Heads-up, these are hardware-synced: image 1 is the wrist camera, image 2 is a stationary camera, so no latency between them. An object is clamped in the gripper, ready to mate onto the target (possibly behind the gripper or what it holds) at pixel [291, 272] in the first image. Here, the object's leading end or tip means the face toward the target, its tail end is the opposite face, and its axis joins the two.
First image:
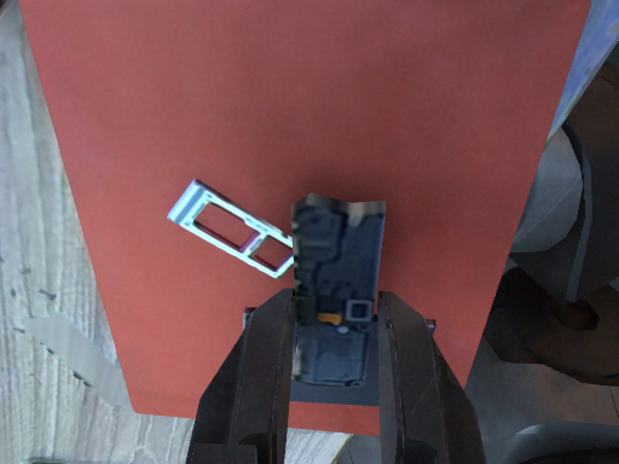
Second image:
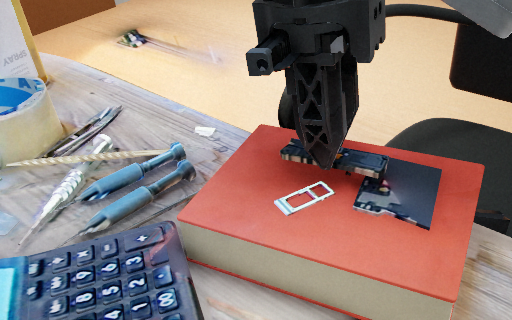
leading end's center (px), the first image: (332, 299)
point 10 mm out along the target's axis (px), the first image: (287, 298)
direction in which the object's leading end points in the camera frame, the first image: [0.05, -0.64, 0.76]
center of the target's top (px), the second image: (334, 190)
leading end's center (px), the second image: (332, 159)
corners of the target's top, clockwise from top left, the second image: (259, 122), (485, 164), (459, 302), (174, 217)
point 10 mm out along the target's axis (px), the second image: (334, 177)
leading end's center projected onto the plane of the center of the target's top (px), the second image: (332, 177)
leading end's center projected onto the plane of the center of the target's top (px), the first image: (335, 261)
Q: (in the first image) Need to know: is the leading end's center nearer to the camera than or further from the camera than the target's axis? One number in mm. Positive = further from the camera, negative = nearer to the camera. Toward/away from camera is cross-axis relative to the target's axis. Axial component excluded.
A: -6
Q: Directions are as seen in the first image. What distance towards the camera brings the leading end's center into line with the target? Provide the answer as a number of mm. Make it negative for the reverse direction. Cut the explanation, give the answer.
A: -6
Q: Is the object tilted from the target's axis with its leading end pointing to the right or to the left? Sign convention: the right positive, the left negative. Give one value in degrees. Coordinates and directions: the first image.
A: -1
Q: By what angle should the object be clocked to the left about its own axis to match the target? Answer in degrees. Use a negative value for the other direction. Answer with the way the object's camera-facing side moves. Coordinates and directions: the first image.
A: -1
